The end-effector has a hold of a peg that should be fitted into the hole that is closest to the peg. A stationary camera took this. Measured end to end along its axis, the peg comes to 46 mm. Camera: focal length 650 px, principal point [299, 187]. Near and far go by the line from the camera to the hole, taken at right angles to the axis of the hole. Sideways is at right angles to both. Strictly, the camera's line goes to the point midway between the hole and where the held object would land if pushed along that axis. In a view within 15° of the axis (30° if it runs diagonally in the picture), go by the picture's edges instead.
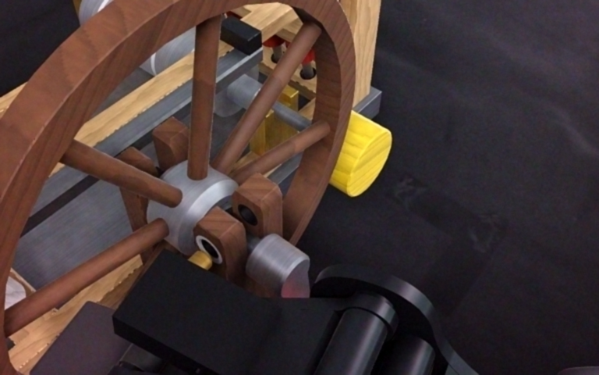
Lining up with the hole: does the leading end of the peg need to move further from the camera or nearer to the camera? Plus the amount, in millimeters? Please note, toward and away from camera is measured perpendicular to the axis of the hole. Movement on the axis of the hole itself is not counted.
4.4 mm further
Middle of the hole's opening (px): [209, 249]
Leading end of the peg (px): [206, 256]
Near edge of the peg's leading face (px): [209, 253]
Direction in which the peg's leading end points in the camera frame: [0.62, -0.60, 0.51]
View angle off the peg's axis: 69 degrees
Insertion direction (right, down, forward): [0.64, -0.60, 0.48]
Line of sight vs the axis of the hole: 71 degrees
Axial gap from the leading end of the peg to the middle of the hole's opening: 3.2 mm
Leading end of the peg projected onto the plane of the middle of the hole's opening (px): [216, 247]
